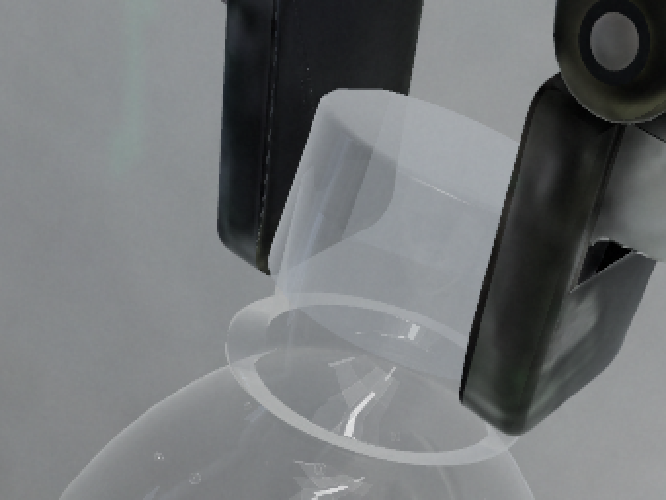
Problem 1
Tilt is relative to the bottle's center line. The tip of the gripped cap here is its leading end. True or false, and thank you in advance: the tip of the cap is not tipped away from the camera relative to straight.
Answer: True
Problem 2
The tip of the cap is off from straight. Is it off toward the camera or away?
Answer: toward
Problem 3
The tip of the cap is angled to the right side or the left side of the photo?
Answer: It is angled to the left side.
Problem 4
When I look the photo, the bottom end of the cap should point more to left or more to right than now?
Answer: right
